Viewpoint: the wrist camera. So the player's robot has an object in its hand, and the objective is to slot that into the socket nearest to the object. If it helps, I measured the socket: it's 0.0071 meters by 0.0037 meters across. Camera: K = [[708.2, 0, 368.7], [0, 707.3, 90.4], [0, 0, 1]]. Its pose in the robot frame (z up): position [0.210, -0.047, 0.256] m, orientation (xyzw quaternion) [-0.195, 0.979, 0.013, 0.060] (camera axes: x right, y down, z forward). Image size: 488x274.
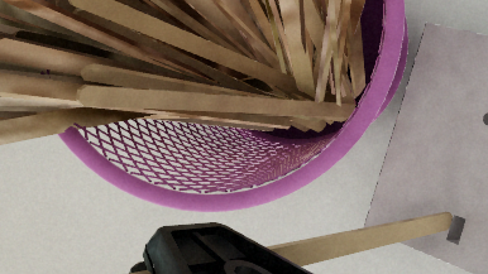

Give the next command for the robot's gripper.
Swing the object's tail end 7° up in the image, pivoting on its leading end. Roll it 2° clockwise, as seen from its tail end. Move the object 2.4 mm down in the image and 0.9 mm towards the camera. Then push it straight in.
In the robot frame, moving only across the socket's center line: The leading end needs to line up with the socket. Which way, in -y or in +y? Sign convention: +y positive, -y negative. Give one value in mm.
1.8
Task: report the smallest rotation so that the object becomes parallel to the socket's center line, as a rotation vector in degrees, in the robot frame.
[5, 4, -3]
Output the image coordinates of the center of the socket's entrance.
[456, 229]
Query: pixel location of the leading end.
[449, 220]
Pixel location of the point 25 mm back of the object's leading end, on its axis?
[405, 230]
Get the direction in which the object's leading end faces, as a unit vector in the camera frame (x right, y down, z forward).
[0.51, 0.06, 0.86]
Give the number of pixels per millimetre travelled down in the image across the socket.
3.8
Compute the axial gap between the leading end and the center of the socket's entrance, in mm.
2.5
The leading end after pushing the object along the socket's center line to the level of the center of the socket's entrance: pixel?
[453, 220]
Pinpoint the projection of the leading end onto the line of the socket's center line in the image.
[452, 229]
